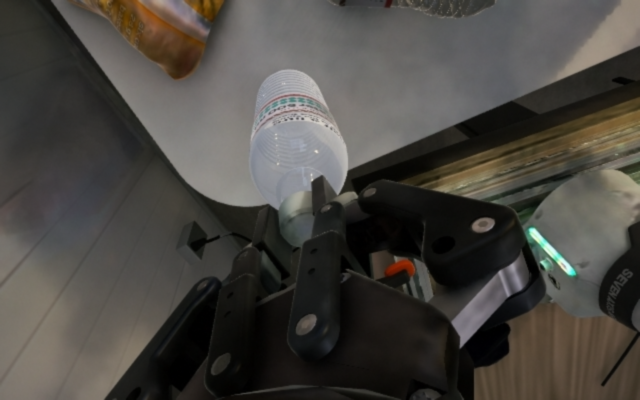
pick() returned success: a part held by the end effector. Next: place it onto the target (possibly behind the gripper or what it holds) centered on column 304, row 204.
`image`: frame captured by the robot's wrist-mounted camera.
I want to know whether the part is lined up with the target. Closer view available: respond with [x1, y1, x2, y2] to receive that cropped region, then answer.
[250, 160, 350, 260]
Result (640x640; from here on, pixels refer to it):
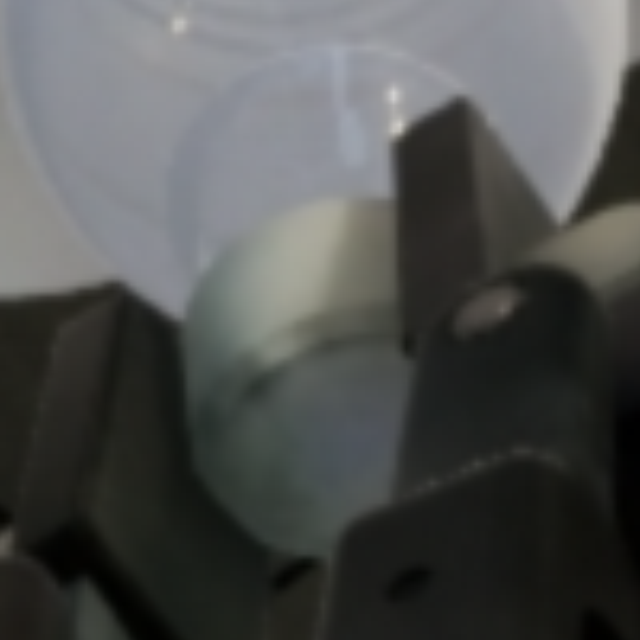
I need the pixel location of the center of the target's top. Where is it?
(350, 287)
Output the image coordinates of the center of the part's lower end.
(350, 329)
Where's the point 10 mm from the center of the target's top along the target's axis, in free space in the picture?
(360, 356)
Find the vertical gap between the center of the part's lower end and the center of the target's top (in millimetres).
3.1 mm
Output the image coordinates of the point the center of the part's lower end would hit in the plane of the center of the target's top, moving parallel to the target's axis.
(347, 308)
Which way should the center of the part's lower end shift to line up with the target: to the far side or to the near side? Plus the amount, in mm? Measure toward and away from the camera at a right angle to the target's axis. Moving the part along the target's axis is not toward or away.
near side, 2.0 mm
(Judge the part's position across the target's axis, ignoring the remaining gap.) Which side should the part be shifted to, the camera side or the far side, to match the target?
The camera side, 2.0 mm.
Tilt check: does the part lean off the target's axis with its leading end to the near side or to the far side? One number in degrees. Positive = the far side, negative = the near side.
-8
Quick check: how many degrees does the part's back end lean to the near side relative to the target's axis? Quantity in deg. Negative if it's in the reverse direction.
-8
